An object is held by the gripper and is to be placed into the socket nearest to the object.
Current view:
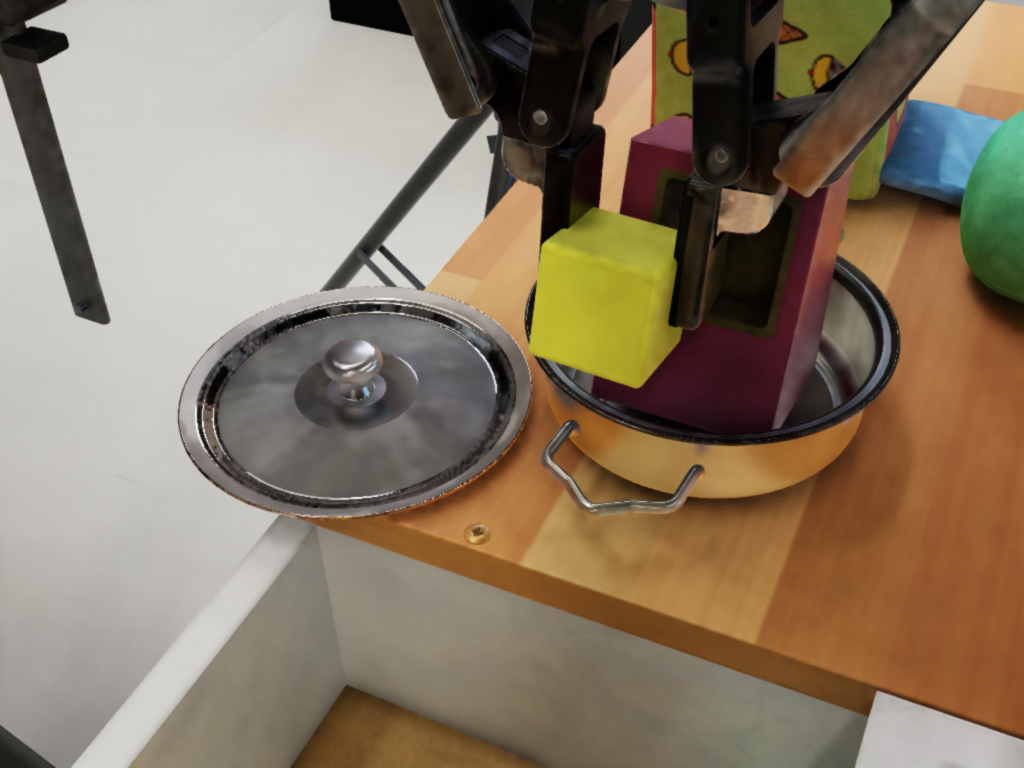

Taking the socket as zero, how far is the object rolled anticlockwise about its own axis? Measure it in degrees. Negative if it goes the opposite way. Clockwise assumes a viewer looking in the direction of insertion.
-1.5
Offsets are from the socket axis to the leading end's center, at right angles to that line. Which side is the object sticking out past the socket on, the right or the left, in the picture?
left
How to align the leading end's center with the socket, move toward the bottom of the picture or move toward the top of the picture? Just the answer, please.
up
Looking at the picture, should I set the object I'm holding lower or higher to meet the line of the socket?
higher
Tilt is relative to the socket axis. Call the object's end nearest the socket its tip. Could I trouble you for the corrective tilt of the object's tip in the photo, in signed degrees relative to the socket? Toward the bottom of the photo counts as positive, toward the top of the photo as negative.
+4.7°
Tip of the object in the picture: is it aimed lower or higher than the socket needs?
higher
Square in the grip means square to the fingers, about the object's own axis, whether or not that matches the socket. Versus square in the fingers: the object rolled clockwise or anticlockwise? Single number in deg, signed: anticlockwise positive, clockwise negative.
-1.3
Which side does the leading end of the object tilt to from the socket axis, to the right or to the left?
right
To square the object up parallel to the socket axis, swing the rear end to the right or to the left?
right
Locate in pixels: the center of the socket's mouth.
[716, 253]
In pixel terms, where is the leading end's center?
[635, 273]
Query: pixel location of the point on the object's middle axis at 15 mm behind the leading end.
[613, 295]
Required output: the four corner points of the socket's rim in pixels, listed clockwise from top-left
[666, 176], [794, 205], [766, 330], [645, 298]
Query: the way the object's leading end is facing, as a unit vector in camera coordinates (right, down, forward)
[0.44, -0.42, 0.80]
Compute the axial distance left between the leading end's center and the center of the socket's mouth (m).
0.0091
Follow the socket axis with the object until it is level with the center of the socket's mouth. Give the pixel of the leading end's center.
[647, 264]
